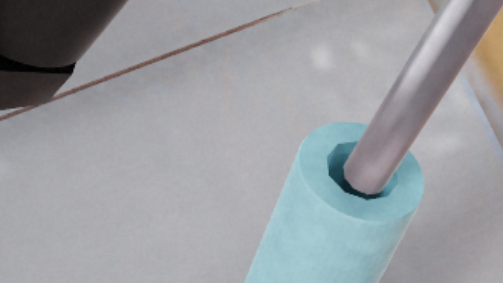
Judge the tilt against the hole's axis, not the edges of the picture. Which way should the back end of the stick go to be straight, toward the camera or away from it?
Away from the camera, by 2°.
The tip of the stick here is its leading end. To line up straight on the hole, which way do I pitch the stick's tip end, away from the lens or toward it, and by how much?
Toward the lens, 2°
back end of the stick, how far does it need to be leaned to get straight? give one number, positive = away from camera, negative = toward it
+2°
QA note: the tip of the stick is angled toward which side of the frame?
Left
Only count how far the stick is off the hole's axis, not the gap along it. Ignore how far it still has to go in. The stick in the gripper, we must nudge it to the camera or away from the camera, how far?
Away from the camera, 4 mm.
